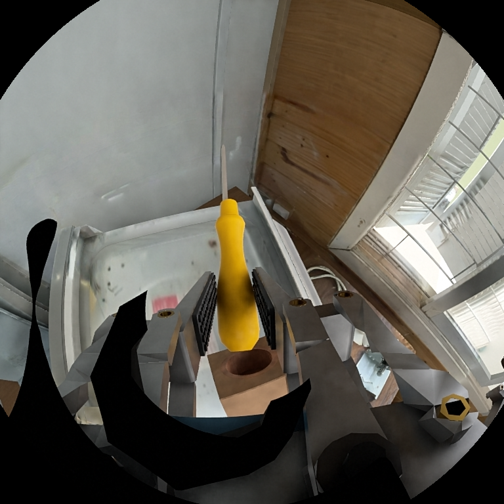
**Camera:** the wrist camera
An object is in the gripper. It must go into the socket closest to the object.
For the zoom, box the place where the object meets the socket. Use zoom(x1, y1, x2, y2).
zoom(120, 230, 330, 440)
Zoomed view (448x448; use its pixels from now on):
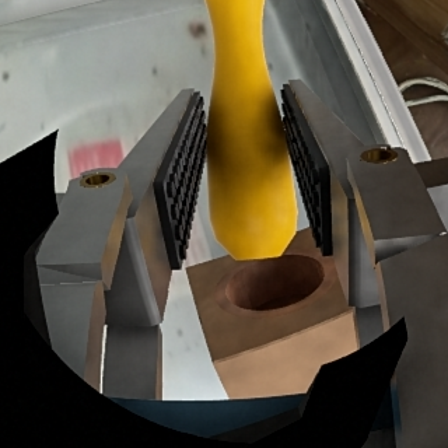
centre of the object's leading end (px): (258, 258)
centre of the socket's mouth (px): (274, 280)
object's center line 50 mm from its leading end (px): (242, 110)
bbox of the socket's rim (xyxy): [225, 254, 324, 310]
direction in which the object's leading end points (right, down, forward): [0.12, 0.90, -0.43]
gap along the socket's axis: 11.0 mm
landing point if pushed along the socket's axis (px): (266, 285)
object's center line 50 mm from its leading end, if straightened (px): (217, 108)

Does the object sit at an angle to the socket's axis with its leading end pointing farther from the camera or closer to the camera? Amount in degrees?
closer, 27°

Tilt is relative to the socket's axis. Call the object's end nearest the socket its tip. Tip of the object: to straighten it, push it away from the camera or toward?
Away

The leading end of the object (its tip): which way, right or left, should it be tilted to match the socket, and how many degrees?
Right, 9°

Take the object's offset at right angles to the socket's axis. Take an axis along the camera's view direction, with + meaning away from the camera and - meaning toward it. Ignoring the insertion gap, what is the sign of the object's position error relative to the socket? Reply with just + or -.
-
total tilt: 28°
